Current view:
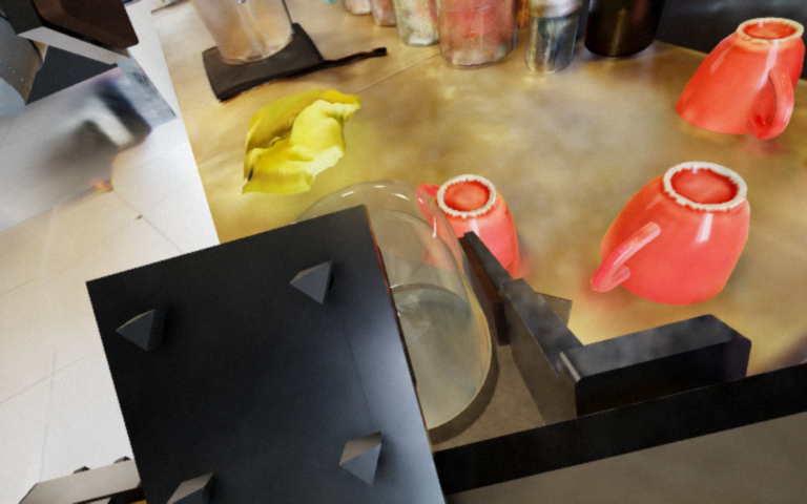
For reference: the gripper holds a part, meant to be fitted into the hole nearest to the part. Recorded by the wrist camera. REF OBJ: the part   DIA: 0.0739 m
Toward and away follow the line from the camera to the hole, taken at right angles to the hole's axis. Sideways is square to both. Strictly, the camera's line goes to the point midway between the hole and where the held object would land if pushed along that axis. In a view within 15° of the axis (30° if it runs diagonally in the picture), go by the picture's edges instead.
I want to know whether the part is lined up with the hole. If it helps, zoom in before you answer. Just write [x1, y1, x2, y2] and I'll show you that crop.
[260, 210, 540, 490]
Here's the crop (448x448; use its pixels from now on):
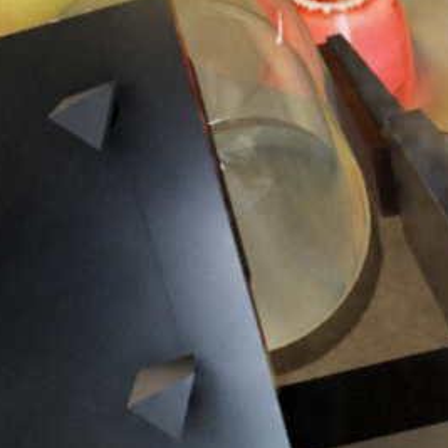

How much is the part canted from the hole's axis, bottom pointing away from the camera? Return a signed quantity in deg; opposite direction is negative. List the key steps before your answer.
If it were straight, the part would be seen about 26° from end-on
It's seen about 26° from end-on
Its top leans 26 - 26 = 0°
=> 0

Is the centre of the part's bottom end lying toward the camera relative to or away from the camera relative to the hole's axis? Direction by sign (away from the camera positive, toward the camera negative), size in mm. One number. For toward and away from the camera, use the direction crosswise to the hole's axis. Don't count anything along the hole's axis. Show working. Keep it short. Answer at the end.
Bottom at (240, 218), hole at (250, 235)
Gap along the axis ≈ 3.0 mm
Pushed straight in, it lands at (242, 222)
Its miss has a component of 14.6 px away from the camera
Scale that way ≈ 3.18 px/mm
Offset = 14.6 / 3.18 = 4.6 mm
=> 4.6
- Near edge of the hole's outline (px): (307, 365)
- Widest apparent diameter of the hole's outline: 261 px
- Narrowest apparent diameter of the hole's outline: 247 px
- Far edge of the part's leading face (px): (199, 125)
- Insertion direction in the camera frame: [0.20, 0.61, 0.77]
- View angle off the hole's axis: 24°
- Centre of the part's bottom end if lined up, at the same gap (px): (248, 231)
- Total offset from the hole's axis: 4.6 mm
